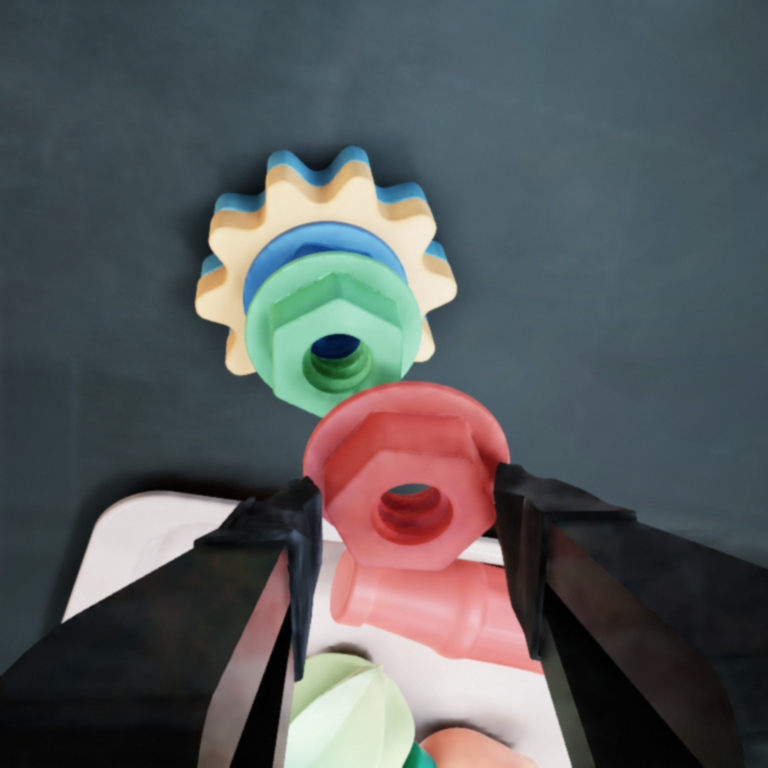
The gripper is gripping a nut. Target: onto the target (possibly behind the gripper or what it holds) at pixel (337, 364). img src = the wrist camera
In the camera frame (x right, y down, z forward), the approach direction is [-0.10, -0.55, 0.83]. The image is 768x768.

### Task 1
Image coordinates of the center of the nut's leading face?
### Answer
[406, 464]

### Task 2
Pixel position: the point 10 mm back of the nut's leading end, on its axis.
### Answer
[410, 504]

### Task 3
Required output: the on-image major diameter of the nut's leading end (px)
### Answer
205 px

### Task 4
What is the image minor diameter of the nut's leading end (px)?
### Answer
158 px

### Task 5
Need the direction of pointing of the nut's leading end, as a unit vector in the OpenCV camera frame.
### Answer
[-0.05, -0.56, 0.83]

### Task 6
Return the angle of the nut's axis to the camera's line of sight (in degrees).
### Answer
40°

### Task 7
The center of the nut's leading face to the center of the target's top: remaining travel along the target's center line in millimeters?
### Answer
22.6 mm

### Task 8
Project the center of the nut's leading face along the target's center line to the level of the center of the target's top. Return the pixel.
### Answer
[391, 389]

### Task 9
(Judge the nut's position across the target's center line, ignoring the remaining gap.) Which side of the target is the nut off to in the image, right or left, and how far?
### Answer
Right, 9.3 mm

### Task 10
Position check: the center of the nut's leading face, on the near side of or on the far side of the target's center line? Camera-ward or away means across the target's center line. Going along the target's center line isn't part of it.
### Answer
far side

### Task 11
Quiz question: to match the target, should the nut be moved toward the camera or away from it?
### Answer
Toward it

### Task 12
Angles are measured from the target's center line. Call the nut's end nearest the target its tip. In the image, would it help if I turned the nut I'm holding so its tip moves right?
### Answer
No

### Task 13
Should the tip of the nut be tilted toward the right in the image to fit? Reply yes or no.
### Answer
no

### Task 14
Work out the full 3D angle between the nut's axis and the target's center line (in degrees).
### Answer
3°
